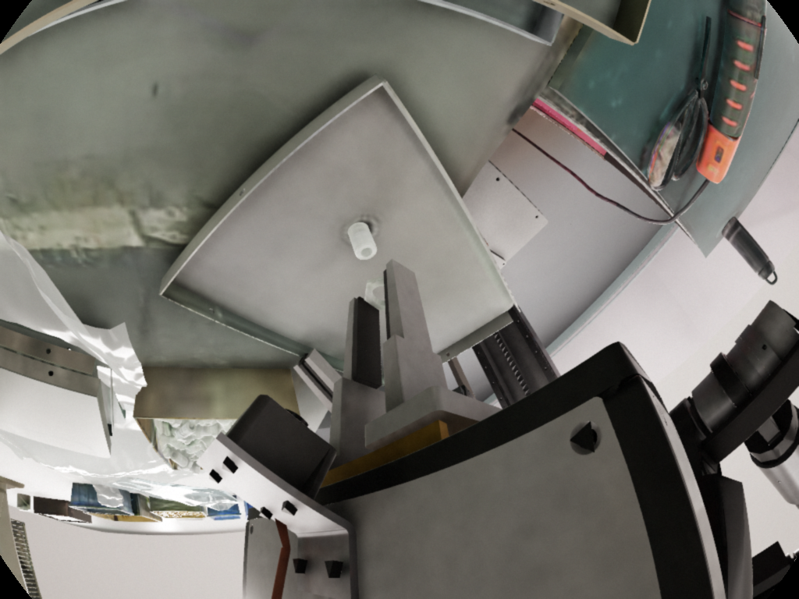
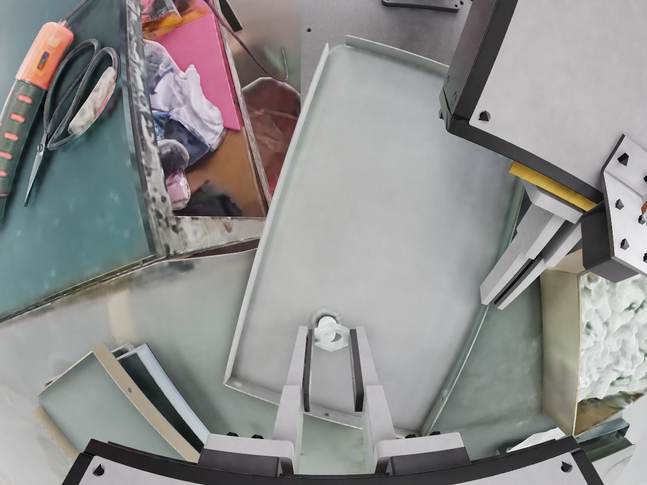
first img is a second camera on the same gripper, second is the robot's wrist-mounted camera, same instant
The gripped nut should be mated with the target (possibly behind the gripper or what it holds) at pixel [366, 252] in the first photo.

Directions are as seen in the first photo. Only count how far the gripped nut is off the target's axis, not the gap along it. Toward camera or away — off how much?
8.4 mm away from the camera.
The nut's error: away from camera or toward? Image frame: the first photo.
Away from the camera.
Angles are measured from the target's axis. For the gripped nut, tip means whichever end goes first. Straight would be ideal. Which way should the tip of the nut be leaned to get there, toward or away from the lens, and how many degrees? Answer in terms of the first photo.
Toward the lens, 18.4°
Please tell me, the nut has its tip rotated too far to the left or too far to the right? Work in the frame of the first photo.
Too far to the right.
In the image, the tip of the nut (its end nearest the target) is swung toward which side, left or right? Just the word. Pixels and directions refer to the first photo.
right
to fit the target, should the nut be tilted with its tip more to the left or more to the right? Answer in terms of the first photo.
left
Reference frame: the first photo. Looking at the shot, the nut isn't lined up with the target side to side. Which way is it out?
Right
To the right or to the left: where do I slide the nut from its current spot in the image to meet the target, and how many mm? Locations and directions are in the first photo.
To the left, 1.2 mm
